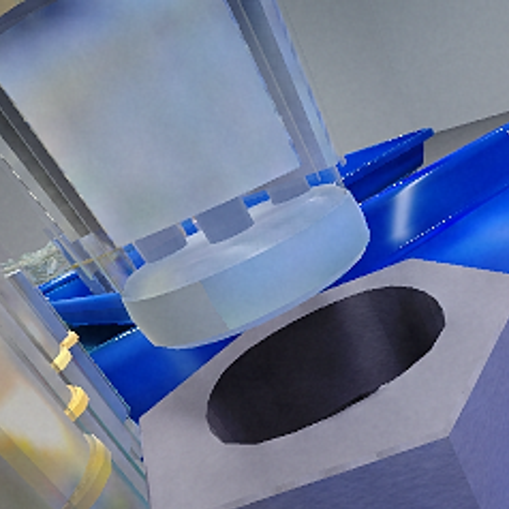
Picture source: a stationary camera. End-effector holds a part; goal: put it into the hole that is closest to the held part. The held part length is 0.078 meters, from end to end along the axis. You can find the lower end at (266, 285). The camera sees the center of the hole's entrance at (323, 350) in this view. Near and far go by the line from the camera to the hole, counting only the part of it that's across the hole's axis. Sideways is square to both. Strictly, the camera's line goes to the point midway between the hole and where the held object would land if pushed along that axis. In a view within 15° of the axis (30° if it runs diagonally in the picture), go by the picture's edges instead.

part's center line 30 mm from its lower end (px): (149, 81)
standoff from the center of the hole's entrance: 14 mm
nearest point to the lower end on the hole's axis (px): (285, 278)
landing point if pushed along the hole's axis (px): (306, 356)
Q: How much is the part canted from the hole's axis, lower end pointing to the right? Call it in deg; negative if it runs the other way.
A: 0
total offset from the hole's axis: 3 mm
